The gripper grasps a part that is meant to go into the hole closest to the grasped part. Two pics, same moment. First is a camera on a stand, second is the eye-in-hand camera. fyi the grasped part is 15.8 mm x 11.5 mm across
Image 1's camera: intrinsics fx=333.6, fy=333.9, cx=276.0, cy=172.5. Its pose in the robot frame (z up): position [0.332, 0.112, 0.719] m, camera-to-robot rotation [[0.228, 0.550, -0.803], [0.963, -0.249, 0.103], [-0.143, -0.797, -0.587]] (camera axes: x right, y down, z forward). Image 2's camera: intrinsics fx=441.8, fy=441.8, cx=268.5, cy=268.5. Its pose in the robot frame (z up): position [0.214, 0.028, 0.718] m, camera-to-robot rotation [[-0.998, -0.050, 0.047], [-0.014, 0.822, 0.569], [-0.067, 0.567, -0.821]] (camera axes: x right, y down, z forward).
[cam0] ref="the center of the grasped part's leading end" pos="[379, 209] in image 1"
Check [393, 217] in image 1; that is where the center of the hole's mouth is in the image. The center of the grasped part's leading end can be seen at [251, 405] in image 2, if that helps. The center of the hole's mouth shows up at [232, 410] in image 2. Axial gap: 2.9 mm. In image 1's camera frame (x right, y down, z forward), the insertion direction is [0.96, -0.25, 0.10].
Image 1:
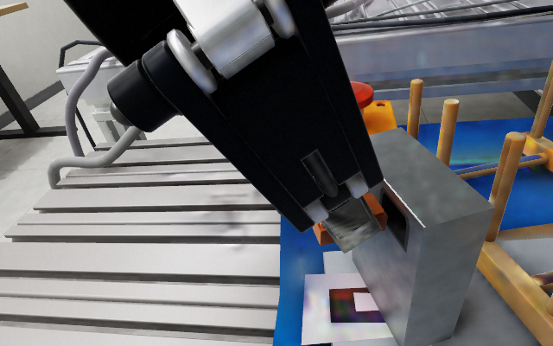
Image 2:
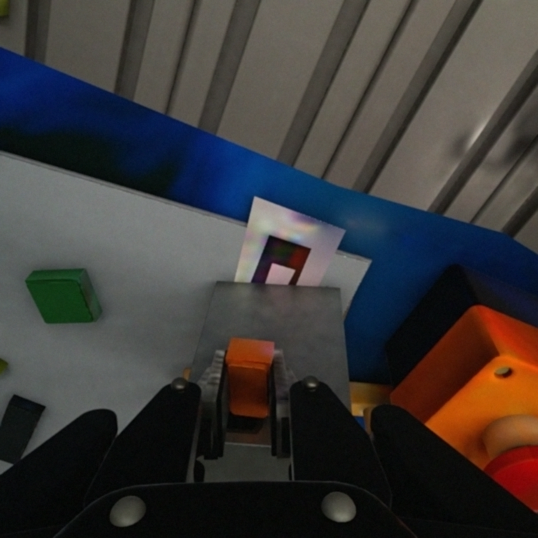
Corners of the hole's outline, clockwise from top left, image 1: [382, 190], [407, 220], [403, 246], [381, 215]
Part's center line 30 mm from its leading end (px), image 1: [318, 223]
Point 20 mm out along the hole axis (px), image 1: [351, 229]
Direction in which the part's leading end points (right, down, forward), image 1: [0.97, -0.19, 0.14]
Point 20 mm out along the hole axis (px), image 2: [230, 375]
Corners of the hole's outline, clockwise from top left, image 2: [210, 391], [260, 395], [256, 430], [202, 426]
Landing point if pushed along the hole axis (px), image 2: [251, 410]
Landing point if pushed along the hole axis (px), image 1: [384, 208]

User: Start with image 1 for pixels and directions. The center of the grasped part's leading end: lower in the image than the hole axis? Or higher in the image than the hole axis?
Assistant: Higher

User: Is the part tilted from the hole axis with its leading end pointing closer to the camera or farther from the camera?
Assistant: Farther

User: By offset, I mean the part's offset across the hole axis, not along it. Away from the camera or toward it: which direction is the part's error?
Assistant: Away from the camera.

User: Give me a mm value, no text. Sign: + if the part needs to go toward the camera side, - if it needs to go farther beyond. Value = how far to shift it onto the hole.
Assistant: 5.5

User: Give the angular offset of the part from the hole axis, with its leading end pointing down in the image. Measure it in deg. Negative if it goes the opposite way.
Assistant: 3

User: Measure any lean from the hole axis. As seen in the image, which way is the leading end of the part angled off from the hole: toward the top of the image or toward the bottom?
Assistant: bottom

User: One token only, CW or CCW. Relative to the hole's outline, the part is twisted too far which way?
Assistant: CW

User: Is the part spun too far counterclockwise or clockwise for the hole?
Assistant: Clockwise

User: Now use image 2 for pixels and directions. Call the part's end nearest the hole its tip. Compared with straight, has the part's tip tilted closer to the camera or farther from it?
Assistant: Farther from the camera.

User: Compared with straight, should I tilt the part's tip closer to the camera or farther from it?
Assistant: Closer to the camera.

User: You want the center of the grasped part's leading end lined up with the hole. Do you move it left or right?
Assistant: Left

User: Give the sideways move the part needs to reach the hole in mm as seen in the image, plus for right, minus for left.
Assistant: -7.5 mm
